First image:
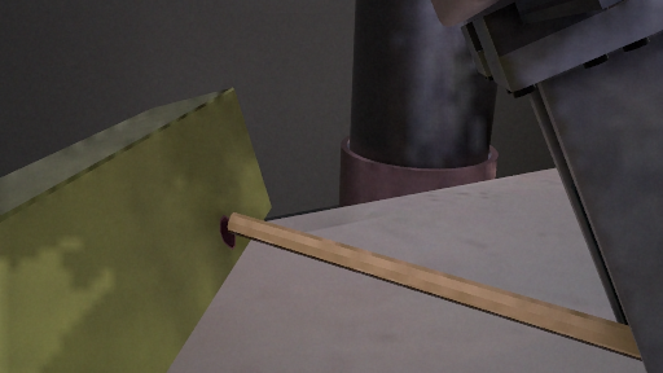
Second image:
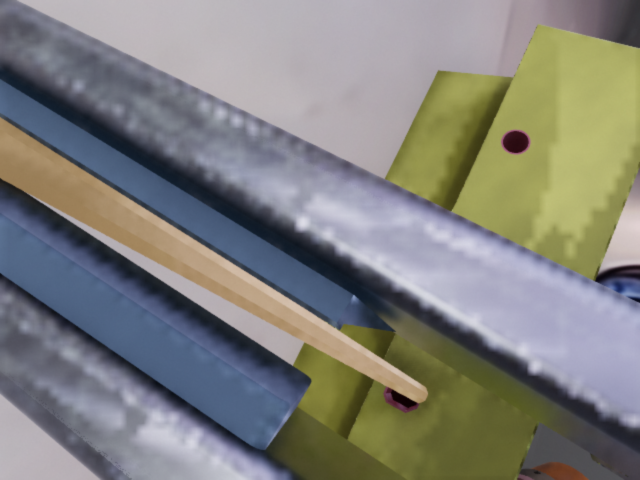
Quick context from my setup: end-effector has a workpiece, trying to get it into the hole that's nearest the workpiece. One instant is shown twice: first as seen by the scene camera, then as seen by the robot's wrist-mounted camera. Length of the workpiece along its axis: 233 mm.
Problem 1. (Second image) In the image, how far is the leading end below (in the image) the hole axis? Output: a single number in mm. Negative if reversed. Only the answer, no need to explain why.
-0.2
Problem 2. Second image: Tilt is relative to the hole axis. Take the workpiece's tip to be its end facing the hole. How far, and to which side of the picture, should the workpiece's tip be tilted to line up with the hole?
24° to the left
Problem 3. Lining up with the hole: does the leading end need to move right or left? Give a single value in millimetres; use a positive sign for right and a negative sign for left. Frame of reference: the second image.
-3.8
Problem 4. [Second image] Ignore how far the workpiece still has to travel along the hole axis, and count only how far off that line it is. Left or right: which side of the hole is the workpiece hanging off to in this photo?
right
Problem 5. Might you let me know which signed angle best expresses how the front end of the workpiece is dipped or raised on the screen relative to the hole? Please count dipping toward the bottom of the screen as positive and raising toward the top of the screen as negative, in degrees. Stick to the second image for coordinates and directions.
+15°
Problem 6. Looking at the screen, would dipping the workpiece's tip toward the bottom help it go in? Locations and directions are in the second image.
No
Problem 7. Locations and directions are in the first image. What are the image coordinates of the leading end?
(229, 222)
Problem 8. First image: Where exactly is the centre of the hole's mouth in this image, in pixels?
(227, 233)
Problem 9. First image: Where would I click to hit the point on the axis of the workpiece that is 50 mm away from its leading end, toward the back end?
(427, 282)
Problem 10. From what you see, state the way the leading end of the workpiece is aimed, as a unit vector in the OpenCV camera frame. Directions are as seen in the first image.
[-0.96, -0.28, 0.09]
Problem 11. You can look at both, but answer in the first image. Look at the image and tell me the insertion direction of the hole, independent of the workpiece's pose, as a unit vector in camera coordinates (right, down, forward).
[-0.96, 0.20, 0.21]
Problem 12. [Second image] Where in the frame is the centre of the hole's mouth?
(403, 394)
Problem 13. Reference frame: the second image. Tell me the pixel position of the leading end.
(417, 393)
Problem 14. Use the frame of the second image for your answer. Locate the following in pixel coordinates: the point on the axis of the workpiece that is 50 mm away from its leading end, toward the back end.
(295, 321)
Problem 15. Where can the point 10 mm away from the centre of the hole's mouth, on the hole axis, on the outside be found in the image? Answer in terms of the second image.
(400, 394)
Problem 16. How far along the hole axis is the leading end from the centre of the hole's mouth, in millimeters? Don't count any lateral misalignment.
2.4 mm
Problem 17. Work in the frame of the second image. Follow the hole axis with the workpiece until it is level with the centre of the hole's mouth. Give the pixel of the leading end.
(418, 393)
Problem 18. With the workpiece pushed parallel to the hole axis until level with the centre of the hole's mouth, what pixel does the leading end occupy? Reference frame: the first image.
(221, 224)
